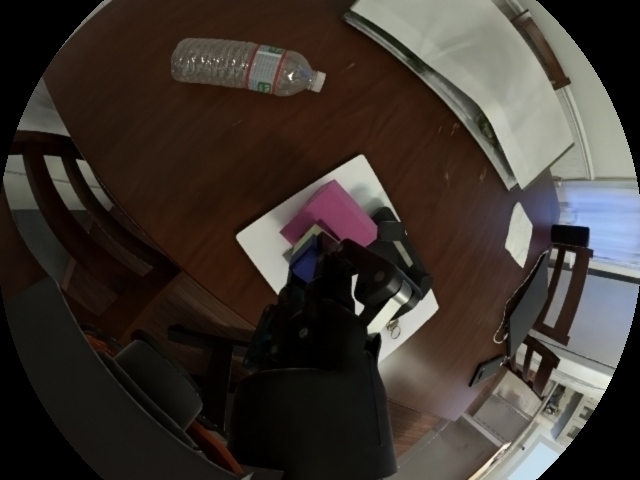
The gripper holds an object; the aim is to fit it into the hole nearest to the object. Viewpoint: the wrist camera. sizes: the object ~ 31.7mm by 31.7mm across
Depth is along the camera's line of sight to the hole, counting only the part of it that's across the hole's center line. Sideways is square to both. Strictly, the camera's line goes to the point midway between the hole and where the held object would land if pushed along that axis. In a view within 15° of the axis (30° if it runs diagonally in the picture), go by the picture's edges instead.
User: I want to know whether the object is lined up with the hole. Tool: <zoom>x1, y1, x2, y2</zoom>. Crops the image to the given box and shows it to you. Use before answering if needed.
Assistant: <zoom>280, 190, 380, 290</zoom>
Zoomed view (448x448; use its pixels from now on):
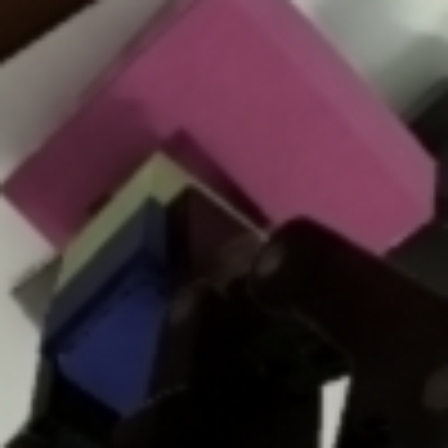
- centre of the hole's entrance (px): (181, 220)
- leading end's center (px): (168, 242)
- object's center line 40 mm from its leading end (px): (153, 352)
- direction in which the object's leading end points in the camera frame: [0.06, -0.49, 0.87]
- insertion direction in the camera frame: [0.26, -0.45, 0.85]
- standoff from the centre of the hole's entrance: 10.2 mm
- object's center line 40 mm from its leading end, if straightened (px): (110, 343)
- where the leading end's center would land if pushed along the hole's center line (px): (180, 221)

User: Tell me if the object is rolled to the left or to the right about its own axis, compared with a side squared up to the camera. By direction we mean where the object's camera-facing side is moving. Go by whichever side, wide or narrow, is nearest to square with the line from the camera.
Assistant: right

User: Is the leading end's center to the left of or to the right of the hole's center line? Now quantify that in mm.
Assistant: left, 0.3 mm

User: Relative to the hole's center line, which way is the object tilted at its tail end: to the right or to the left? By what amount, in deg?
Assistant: right, 11°

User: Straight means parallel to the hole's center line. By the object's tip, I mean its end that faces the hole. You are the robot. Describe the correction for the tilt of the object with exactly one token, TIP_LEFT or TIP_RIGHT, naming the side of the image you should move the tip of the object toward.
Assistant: TIP_RIGHT

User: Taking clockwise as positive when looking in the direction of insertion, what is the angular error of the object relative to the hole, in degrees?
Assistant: -4°
